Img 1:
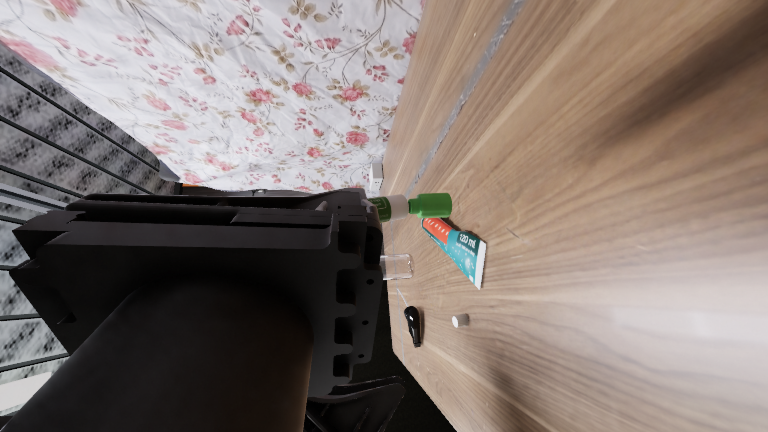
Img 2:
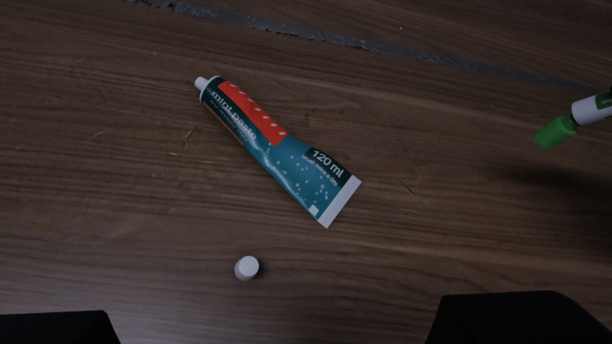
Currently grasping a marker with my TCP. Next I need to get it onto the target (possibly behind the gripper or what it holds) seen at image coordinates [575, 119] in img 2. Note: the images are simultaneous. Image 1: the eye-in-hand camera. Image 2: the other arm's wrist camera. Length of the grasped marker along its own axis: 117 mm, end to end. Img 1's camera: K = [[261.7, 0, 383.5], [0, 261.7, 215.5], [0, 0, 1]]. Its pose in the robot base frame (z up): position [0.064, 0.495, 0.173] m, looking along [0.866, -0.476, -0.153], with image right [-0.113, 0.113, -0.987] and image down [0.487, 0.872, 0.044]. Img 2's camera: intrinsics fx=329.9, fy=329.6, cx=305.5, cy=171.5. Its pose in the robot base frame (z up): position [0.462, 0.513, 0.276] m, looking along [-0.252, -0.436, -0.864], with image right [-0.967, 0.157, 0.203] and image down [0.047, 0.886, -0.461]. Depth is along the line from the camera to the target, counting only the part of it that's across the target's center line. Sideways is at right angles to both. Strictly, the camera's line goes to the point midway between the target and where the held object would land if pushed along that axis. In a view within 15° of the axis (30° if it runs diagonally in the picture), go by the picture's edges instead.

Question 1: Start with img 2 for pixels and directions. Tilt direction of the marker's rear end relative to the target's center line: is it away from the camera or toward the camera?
Away
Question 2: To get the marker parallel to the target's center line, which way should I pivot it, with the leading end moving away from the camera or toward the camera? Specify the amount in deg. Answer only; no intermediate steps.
Away, 7°
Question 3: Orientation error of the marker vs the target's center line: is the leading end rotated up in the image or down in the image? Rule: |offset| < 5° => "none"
Up
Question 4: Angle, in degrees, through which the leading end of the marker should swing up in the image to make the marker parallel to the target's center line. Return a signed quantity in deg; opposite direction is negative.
-20
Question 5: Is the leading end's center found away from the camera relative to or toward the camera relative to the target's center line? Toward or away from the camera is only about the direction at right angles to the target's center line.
Toward
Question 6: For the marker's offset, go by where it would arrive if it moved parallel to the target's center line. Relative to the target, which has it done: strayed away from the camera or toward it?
toward
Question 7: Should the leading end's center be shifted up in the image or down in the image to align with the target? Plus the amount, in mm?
Down, 2.4 mm
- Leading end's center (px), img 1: [402, 206]
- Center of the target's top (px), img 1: [409, 206]
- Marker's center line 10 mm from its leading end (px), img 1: [389, 208]
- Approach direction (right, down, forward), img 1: [0.99, -0.04, 0.15]
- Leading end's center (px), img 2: [577, 113]
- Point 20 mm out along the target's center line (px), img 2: [603, 101]
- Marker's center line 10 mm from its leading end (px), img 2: [594, 108]
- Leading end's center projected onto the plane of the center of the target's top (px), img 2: [572, 117]
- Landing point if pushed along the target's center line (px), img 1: [408, 206]
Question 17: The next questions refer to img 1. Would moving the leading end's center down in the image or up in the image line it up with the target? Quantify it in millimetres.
Down, 0.3 mm
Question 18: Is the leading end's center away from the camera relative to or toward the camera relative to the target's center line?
Away
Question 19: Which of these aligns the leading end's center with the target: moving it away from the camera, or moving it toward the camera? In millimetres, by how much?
Toward, 2.8 mm
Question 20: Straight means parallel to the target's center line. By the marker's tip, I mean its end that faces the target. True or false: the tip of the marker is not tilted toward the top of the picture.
False
